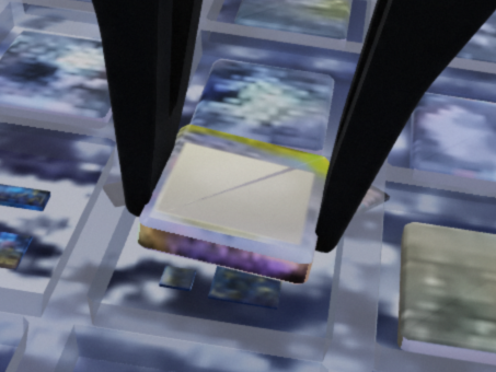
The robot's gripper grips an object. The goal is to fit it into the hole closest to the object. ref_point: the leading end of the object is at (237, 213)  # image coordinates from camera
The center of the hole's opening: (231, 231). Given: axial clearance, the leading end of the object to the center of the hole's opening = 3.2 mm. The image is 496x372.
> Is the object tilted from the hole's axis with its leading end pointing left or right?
Left

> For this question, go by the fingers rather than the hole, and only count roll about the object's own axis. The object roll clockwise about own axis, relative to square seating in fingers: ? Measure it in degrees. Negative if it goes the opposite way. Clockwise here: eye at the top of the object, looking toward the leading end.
0

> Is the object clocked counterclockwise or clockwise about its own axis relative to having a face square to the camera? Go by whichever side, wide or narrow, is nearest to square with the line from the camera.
Clockwise

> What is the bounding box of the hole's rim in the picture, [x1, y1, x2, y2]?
[83, 144, 351, 339]

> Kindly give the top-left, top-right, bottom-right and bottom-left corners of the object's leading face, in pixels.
(178, 147), (326, 182), (305, 290), (133, 248)

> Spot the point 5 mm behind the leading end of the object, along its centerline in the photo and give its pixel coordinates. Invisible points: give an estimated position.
(242, 186)

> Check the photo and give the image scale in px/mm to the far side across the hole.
3.5

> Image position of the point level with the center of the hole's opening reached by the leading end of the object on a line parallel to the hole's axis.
(235, 229)
